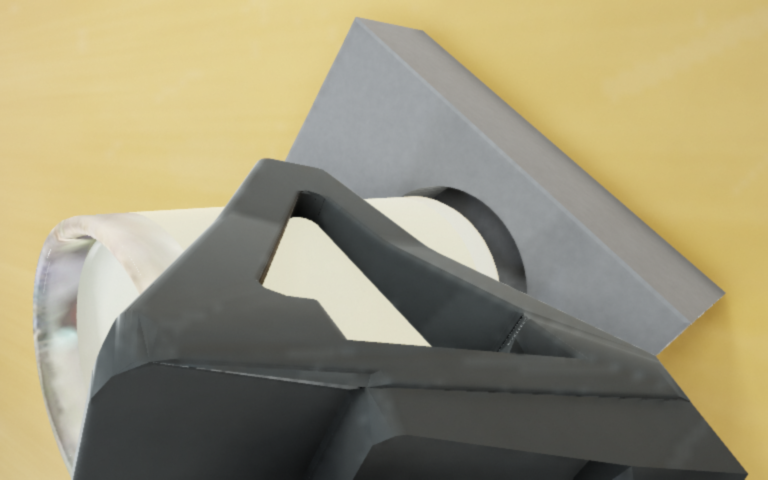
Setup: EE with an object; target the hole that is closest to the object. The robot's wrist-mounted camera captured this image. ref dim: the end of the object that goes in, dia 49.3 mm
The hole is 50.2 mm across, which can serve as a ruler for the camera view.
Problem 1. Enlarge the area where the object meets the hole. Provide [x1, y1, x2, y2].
[300, 160, 620, 480]
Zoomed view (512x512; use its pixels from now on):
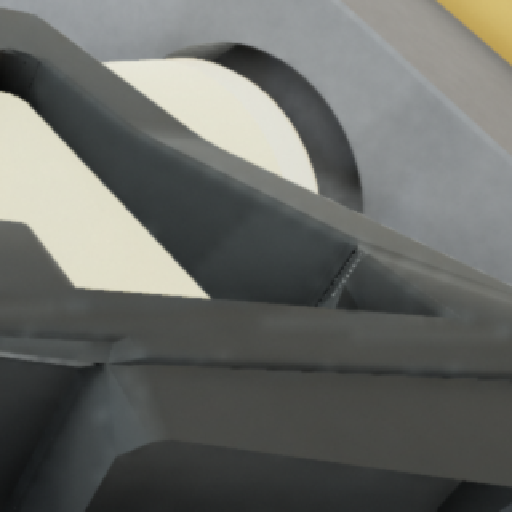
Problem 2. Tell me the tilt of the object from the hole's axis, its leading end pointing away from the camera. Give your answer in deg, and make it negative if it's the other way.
-3
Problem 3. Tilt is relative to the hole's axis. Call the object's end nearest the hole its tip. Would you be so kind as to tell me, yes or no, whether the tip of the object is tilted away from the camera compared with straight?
No
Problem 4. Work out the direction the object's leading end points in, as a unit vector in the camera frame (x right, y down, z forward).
[0.67, -0.13, 0.73]
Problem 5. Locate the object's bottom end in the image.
[202, 202]
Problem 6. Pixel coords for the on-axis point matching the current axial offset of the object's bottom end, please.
[215, 197]
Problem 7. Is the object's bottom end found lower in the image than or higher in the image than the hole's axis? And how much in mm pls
0.0 mm
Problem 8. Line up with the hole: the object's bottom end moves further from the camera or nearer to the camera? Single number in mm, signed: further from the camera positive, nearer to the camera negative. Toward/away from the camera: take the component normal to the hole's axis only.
-2.8
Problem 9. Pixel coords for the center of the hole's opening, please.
[223, 195]
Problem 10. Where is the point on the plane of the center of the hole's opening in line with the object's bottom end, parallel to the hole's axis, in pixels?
[210, 199]
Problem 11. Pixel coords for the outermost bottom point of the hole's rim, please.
[271, 343]
